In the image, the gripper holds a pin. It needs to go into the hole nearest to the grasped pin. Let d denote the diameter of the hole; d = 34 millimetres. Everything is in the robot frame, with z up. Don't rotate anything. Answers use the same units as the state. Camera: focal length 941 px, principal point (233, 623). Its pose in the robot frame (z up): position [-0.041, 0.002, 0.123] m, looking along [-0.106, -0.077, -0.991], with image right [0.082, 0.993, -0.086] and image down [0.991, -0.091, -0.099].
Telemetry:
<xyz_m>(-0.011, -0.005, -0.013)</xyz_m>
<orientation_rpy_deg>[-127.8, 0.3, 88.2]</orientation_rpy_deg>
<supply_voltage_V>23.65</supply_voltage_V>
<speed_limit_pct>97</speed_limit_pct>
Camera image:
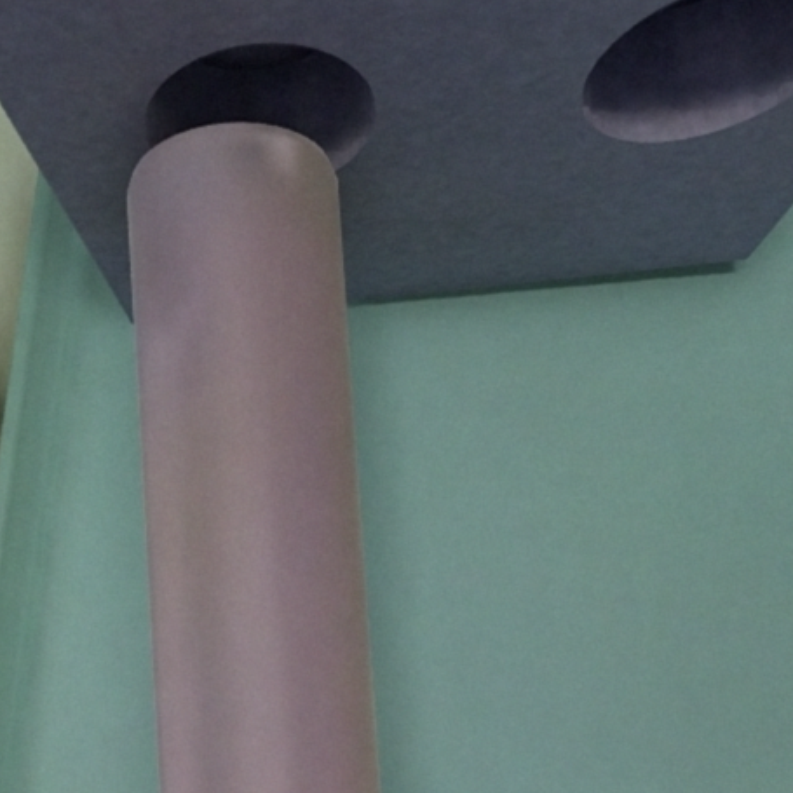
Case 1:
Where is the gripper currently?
(-0.011, -0.005, -0.013)

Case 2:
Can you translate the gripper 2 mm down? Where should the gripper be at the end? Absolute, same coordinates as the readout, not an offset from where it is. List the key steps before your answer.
Now at (-0.011, -0.005, -0.013)
Move by (0.000, 0.000, -0.002)
x: -0.011 + 0.000 = -0.011
y: -0.005 + 0.000 = -0.005
z: -0.013 - 0.002 = -0.015
So: (-0.011, -0.005, -0.015)

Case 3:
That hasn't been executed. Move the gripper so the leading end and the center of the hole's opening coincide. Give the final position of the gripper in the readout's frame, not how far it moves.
(-0.018, 0.000, -0.013)
